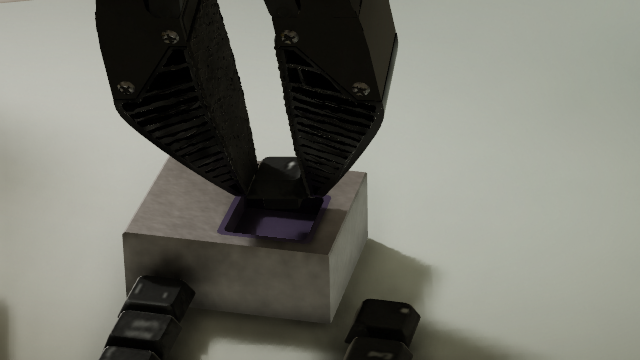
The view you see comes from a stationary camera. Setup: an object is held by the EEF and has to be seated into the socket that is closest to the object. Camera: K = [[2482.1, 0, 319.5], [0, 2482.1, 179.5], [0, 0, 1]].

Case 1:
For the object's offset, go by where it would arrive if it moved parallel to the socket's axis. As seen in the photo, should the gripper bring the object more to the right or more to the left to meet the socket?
It should bring it more to the left.
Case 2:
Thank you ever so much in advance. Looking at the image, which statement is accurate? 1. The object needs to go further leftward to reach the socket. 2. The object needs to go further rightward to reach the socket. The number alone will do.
1
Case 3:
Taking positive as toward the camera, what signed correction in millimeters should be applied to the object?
+2 mm
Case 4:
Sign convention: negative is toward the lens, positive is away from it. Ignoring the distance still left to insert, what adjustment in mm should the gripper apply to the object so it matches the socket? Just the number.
-2
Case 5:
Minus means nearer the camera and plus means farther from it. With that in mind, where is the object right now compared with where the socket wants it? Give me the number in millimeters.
+2 mm
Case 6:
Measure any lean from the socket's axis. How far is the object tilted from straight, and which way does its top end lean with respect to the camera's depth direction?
2 degrees, top end away from the camera
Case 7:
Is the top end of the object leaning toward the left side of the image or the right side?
Left side
